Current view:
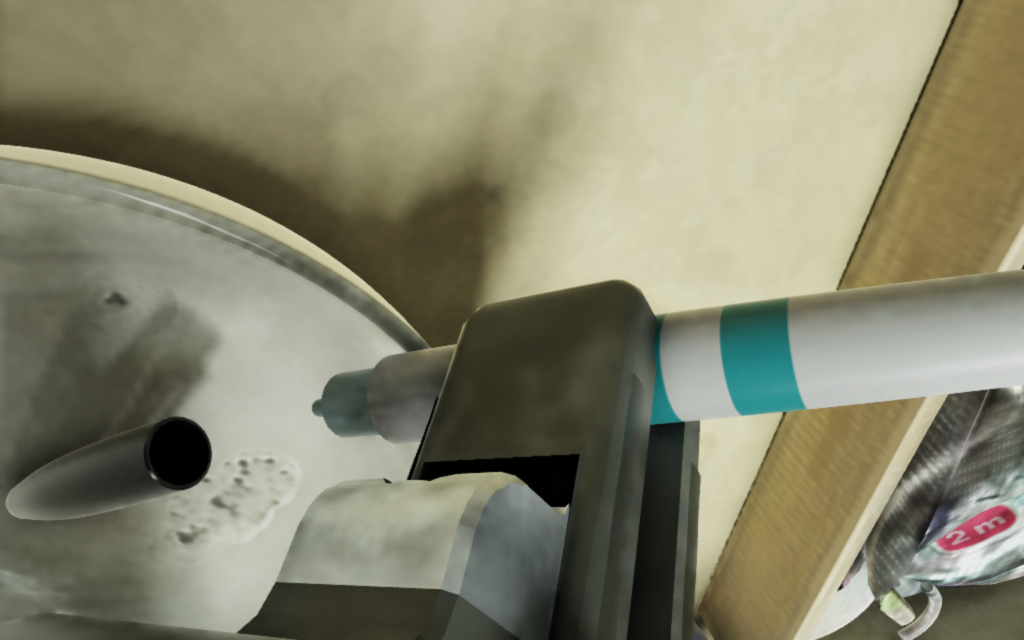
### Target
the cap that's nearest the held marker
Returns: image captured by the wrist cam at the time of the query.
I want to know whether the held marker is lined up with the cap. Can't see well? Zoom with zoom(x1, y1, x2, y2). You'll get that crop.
zoom(20, 180, 430, 590)
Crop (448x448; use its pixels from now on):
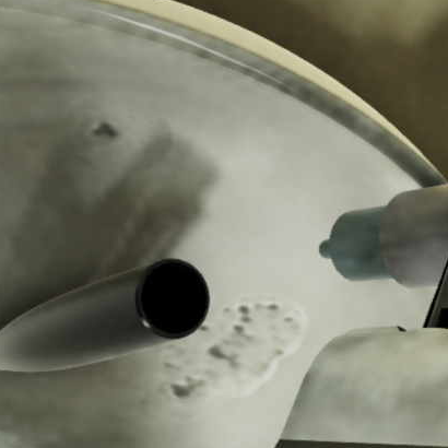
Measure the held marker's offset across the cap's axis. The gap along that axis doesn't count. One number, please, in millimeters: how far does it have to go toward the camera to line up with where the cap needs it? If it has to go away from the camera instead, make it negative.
+3 mm
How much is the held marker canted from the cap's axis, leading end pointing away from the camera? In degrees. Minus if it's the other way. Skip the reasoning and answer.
4
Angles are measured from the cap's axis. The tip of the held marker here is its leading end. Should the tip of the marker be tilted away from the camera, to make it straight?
No
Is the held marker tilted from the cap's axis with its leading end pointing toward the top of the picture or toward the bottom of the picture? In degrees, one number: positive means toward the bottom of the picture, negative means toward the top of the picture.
-8
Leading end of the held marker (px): x=322, y=249
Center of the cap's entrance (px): x=175, y=297
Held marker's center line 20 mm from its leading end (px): x=434, y=236
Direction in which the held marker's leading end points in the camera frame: [-0.84, 0.15, 0.52]
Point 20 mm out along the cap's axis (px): x=264, y=269
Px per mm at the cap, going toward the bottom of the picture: 6.6
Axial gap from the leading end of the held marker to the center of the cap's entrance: 28 mm
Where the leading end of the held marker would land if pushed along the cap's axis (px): x=191, y=291
